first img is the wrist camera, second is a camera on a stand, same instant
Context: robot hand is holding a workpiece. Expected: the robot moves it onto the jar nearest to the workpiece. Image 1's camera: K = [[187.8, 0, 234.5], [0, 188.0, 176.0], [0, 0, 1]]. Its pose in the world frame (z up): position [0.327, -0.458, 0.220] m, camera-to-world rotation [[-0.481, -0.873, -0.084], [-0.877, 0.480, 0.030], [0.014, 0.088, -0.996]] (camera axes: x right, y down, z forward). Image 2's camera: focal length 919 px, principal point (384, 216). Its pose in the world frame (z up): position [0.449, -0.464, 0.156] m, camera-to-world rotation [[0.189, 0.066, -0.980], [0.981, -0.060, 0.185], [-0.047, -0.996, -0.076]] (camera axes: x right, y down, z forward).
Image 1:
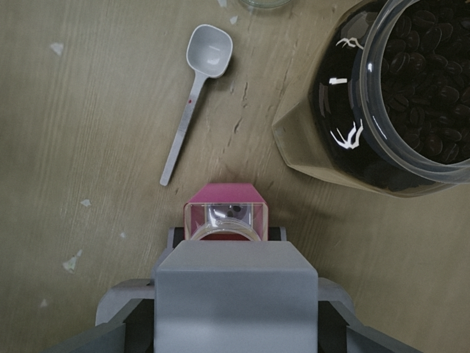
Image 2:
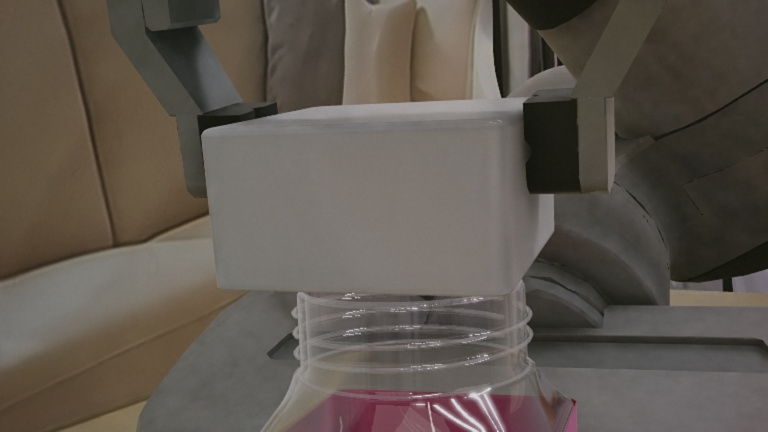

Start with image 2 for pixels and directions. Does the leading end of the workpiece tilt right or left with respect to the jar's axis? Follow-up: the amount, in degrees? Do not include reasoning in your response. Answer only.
0.8° right
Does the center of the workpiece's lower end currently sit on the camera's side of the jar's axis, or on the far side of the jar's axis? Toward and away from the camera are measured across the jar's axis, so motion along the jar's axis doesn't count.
far side
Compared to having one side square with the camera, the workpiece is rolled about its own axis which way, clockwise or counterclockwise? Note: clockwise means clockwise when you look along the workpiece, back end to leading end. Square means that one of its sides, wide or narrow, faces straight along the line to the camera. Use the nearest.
clockwise
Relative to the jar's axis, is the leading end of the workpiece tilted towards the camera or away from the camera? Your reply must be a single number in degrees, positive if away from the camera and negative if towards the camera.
5.8
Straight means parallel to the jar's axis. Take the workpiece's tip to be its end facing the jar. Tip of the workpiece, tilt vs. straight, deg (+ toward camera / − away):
-5.8°
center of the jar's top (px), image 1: (224, 270)
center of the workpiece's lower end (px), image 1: (235, 297)
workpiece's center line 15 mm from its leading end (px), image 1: (235, 319)
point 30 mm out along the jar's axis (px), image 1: (221, 321)
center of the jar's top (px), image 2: (410, 283)
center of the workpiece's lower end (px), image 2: (399, 257)
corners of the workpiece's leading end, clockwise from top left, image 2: (212, 290), (323, 229), (556, 230), (510, 297)
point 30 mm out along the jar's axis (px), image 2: (403, 124)
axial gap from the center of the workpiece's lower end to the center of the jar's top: 3.4 mm
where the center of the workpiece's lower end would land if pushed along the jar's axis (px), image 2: (400, 274)
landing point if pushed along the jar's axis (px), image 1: (235, 292)
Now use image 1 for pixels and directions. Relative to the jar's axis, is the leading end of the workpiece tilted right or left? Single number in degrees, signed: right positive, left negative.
1.0
